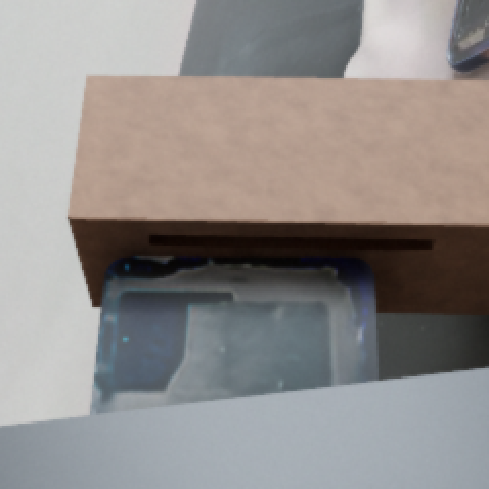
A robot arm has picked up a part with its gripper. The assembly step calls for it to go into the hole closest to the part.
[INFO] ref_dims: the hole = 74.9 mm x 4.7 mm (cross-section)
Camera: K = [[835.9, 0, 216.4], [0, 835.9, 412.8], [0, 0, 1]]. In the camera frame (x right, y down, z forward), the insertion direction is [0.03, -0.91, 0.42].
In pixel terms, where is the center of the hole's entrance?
(290, 242)
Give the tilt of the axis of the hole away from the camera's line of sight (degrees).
53°
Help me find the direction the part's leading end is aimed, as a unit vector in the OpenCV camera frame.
[0.02, -0.91, 0.42]
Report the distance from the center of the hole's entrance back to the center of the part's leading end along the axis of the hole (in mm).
1.0 mm
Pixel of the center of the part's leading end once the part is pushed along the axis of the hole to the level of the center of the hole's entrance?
(237, 253)
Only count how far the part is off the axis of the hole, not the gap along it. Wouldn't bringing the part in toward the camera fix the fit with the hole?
Yes
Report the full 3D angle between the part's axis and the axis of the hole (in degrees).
1°
